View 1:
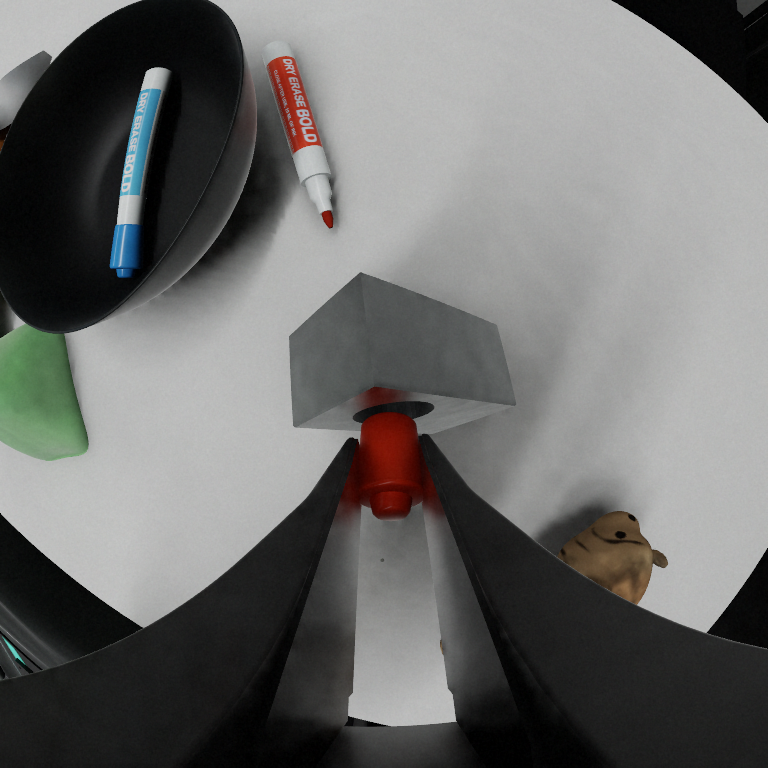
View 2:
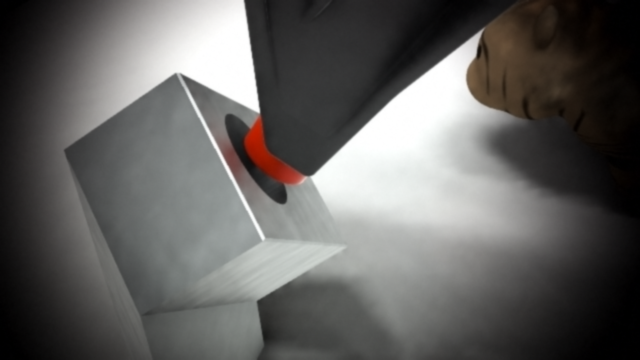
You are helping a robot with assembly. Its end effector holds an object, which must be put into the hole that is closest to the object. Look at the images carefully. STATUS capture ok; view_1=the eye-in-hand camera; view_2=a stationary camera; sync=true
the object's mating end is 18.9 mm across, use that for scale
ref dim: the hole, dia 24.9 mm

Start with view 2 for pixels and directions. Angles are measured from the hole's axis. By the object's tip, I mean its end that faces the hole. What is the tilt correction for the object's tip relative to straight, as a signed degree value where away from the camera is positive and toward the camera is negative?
-14°
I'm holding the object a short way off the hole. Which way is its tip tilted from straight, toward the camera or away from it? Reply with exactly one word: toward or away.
away
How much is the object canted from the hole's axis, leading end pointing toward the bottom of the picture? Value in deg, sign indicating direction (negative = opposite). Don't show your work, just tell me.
18
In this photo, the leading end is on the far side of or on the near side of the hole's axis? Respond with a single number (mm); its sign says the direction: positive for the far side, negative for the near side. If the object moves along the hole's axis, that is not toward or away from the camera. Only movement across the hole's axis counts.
-1
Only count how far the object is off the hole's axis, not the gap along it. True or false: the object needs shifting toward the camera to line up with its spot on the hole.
False
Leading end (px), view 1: (388, 427)
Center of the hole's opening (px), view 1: (393, 413)
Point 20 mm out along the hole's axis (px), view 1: (402, 479)
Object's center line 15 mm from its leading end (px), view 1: (390, 471)
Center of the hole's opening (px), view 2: (256, 158)
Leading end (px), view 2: (274, 159)
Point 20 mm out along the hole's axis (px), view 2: (327, 113)
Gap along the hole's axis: 4 mm
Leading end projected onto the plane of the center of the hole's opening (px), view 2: (261, 167)
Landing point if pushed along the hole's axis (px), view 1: (387, 415)
